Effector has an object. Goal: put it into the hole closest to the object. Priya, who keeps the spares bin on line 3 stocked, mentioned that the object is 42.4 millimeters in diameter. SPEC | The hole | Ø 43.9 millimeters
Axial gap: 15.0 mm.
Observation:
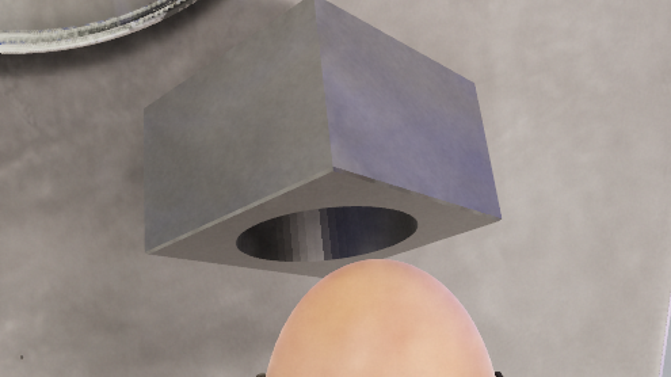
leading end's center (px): [378, 261]
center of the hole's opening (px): [327, 237]
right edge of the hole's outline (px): [418, 226]
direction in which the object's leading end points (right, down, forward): [0.00, -0.93, 0.36]
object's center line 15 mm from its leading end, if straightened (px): [388, 340]
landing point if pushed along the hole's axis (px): [368, 188]
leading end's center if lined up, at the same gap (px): [334, 298]
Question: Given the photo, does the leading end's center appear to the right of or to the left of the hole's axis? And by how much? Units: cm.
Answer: right, 1.01 cm
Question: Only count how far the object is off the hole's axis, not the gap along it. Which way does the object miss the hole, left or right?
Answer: right
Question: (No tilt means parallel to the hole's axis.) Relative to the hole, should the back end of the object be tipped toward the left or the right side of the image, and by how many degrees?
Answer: Toward the right side, 6.6 degrees
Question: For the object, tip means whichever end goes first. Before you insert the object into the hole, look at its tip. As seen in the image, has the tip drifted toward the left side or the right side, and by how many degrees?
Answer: The right side, 6.6 degrees
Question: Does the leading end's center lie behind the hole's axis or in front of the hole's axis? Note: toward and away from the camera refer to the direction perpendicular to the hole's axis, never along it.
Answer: in front
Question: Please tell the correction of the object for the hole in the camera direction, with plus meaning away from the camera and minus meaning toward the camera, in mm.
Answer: +30.6 mm
